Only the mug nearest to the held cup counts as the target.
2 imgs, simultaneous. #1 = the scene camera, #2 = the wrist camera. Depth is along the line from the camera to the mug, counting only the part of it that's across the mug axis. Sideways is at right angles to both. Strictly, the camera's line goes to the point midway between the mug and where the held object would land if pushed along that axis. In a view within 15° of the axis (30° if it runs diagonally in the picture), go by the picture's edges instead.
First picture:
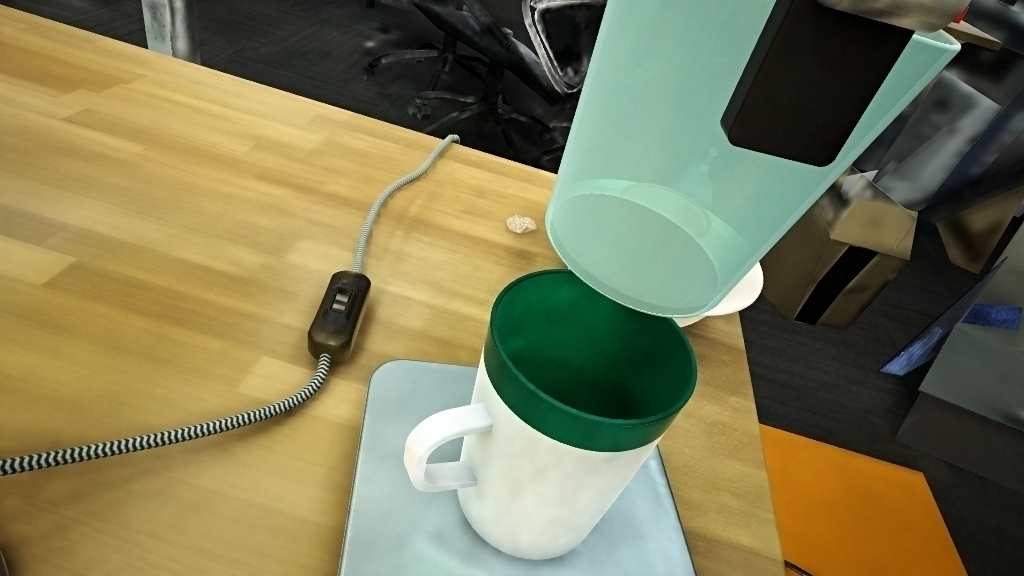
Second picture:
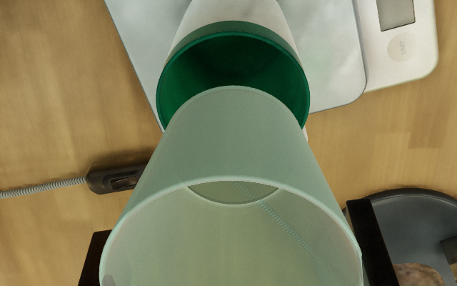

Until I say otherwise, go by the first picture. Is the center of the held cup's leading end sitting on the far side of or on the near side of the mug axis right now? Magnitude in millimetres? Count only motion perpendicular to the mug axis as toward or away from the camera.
1 mm to the near side

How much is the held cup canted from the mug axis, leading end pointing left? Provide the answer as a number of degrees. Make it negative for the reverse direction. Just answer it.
5
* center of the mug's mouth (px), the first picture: x=595, y=335
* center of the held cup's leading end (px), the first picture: x=633, y=252
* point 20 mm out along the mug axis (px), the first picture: x=614, y=292
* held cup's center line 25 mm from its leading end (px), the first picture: x=671, y=184
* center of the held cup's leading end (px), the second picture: x=233, y=148
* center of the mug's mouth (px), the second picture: x=232, y=105
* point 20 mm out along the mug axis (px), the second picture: x=232, y=127
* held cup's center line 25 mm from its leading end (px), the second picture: x=233, y=180
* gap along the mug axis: 37 mm
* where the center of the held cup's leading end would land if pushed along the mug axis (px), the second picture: x=234, y=104
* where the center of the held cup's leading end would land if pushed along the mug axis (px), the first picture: x=595, y=337

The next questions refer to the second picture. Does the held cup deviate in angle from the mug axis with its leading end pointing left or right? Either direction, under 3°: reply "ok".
ok
